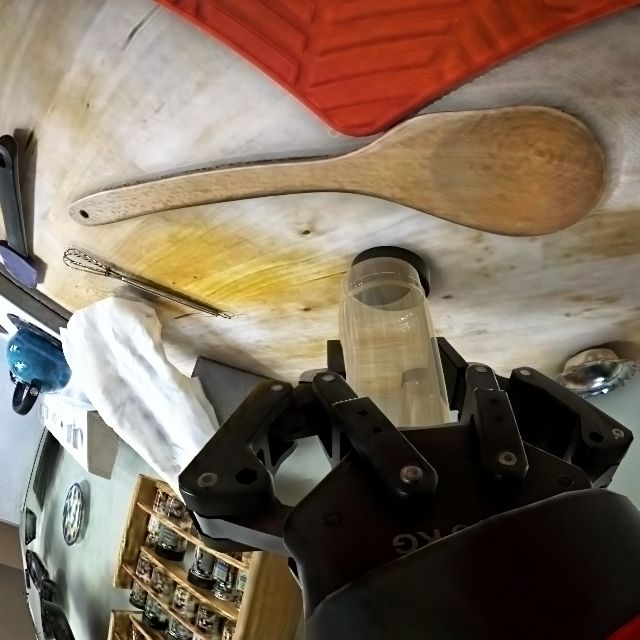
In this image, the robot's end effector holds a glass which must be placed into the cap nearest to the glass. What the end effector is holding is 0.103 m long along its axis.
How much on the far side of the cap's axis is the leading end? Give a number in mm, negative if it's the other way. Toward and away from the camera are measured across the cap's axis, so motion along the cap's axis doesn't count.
-11.0
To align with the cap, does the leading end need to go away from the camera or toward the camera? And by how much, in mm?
Away, 11.0 mm
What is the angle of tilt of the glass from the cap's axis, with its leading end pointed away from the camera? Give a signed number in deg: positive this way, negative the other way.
3
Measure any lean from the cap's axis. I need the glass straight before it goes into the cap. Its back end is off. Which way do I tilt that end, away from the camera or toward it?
Away from the camera.
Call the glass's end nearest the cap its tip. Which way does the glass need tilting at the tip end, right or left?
Right
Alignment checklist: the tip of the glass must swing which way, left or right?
right
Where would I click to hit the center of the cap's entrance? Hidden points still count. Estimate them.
[388, 288]
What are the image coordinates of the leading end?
[379, 284]
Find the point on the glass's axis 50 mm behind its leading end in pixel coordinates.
[390, 366]
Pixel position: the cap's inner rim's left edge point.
[349, 284]
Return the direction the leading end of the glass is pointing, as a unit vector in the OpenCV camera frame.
[-0.01, -0.83, 0.56]
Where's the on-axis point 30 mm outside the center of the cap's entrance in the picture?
[384, 332]
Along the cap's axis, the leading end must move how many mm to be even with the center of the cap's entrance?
6.1 mm
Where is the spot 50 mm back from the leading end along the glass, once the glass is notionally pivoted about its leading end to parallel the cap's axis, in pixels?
[369, 367]
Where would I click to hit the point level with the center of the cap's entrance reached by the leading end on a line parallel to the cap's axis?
[380, 276]
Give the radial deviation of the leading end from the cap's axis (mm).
12.2 mm
